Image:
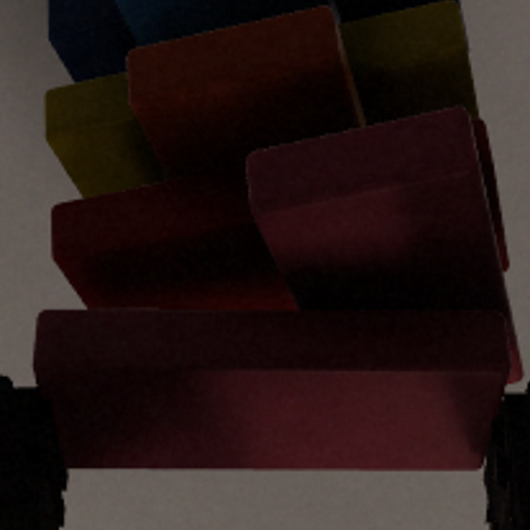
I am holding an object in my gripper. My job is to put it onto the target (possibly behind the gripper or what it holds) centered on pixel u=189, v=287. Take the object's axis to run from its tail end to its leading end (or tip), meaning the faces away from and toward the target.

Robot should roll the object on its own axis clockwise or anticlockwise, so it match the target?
anticlockwise
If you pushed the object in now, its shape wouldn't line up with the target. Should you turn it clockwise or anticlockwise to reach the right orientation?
Turn it anticlockwise.
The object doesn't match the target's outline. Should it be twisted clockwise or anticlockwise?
anticlockwise
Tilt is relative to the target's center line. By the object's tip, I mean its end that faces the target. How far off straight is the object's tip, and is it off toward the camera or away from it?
5°, away from the camera
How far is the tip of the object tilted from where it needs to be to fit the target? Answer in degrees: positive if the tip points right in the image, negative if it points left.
+5°
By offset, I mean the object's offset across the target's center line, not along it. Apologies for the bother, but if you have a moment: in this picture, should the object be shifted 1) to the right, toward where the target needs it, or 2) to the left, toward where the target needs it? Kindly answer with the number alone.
2
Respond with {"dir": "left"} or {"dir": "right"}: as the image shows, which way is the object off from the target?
{"dir": "right"}
